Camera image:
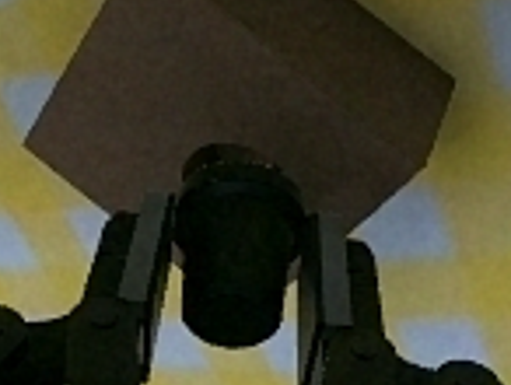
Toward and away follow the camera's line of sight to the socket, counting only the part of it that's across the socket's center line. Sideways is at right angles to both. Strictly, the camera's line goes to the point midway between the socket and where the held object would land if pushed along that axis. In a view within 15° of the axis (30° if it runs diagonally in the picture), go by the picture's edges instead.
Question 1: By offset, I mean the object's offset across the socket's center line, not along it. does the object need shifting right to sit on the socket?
no
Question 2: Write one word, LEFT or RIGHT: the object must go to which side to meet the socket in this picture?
LEFT
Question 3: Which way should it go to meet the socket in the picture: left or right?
Left
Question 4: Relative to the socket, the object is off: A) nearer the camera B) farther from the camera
A
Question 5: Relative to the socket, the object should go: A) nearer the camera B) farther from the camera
B
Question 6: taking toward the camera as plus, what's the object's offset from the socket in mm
+15.2 mm
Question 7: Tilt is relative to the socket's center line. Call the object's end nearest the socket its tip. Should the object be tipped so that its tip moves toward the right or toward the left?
Its tip should move toward the right.
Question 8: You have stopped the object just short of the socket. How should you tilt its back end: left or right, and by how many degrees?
Left, 17.2°
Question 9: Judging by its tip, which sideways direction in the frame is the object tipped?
Left
